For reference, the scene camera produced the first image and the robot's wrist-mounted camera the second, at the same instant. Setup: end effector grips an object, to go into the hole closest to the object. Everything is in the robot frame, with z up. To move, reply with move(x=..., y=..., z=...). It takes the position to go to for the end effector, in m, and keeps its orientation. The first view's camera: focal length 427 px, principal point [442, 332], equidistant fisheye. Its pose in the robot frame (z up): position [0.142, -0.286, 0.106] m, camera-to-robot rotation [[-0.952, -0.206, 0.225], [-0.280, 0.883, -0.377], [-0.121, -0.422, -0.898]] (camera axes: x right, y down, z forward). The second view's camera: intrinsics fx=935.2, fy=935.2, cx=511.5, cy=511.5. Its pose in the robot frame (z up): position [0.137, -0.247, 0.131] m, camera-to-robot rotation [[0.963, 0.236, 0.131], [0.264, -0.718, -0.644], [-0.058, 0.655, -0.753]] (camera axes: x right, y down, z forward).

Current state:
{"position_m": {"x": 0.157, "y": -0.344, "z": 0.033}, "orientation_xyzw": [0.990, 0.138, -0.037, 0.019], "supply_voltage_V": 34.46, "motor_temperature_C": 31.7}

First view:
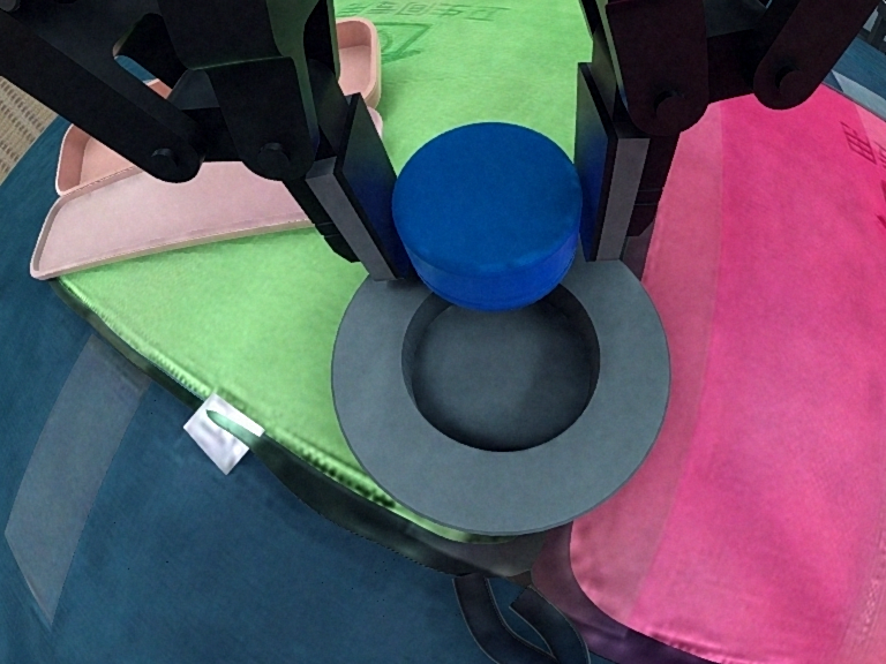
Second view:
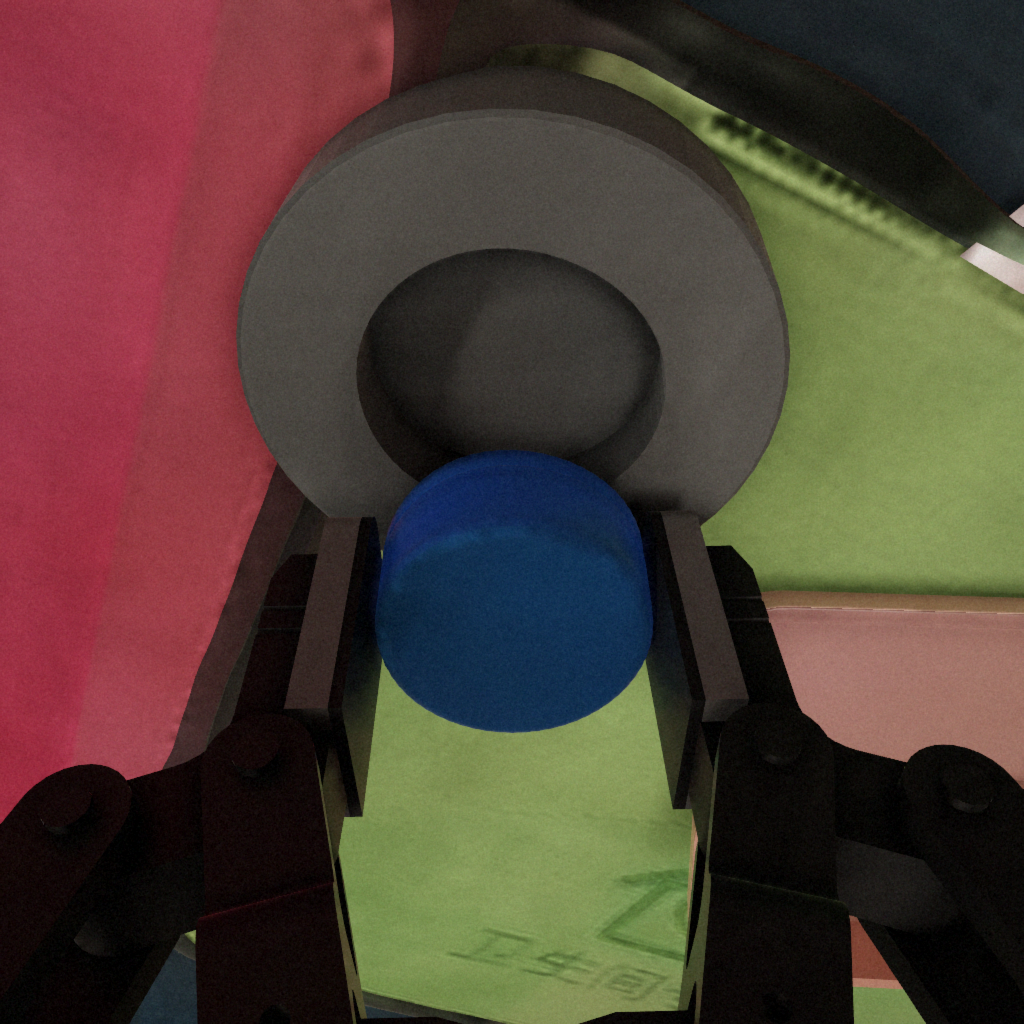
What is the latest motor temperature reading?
31.7 C
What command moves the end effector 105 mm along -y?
move(x=0.157, y=-0.449, z=0.033)
